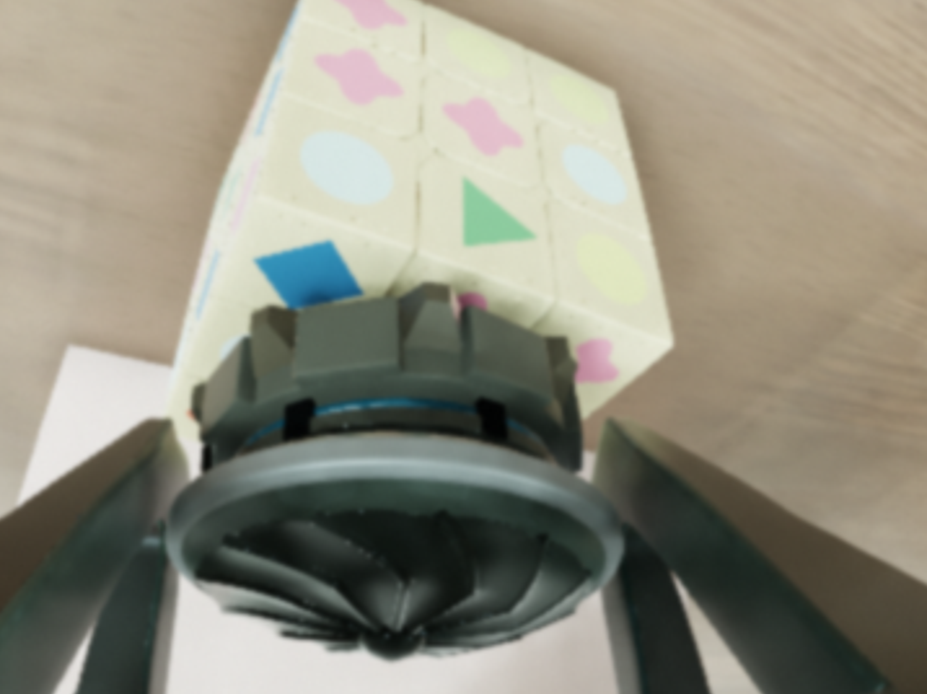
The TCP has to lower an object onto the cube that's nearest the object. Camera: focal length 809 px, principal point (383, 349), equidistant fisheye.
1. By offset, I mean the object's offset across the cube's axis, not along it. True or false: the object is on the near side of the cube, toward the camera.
True
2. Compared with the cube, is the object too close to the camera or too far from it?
Too close
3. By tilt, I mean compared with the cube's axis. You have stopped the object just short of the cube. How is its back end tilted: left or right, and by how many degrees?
Right, 4°
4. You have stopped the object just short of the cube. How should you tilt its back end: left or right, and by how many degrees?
Left, 4°
